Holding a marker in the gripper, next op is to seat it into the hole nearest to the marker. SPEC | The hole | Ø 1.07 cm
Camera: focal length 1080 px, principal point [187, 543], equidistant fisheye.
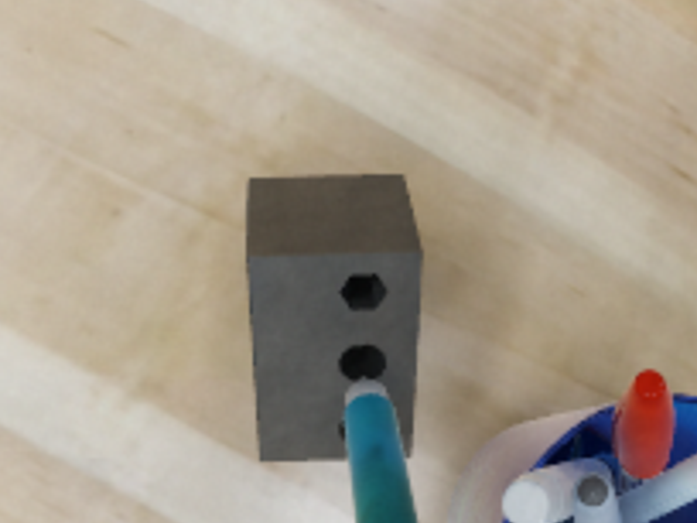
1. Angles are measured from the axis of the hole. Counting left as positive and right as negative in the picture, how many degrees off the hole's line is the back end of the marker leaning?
-2°
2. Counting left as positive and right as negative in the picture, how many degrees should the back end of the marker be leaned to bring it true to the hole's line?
2°
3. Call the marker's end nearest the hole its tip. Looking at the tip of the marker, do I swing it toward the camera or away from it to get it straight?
Toward
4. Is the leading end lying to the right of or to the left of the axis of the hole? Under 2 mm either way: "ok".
ok
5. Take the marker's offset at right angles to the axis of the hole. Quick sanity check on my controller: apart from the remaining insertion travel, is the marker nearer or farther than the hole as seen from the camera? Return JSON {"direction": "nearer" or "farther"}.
{"direction": "nearer"}
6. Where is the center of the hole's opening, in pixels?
[362, 363]
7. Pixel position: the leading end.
[363, 378]
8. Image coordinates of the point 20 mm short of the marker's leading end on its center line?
[372, 429]
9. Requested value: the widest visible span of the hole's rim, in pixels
47 px
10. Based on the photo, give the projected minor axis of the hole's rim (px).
38 px
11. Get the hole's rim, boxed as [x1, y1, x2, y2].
[339, 344, 386, 382]
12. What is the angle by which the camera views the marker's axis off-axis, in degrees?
31 deg
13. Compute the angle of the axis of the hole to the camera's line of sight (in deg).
37 deg
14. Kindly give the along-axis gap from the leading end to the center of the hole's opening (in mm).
9.7 mm
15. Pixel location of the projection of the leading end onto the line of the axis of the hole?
[365, 390]
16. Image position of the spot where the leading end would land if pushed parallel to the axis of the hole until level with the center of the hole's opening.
[360, 352]
